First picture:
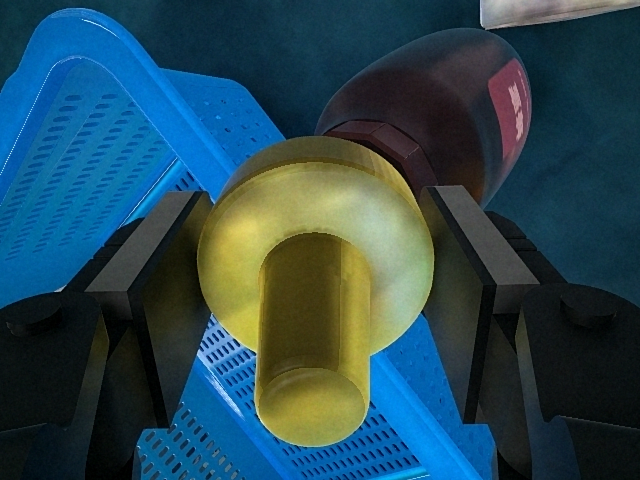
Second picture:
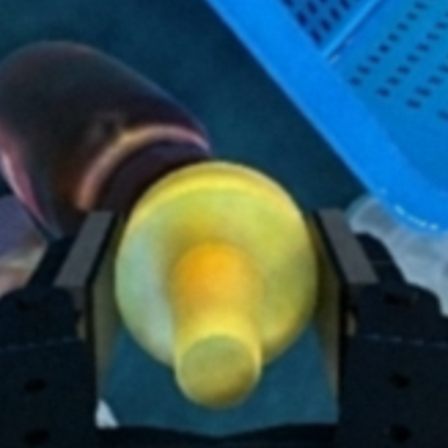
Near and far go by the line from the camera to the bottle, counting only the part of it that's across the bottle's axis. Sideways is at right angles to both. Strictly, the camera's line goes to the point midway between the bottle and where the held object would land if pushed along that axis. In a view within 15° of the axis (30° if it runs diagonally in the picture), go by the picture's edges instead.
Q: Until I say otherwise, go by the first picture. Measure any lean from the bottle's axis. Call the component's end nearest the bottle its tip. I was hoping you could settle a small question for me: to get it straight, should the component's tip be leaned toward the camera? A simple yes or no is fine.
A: Yes

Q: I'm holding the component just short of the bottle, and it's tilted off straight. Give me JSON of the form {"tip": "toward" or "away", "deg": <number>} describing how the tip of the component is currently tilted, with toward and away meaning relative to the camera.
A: {"tip": "away", "deg": 18}

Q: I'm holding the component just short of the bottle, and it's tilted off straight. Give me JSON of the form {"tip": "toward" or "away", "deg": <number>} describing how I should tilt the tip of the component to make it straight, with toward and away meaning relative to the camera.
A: {"tip": "toward", "deg": 18}

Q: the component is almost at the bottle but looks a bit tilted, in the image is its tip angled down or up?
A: its tip is angled up.

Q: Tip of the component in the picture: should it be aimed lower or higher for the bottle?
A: lower

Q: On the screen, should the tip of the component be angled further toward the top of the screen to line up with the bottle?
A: No
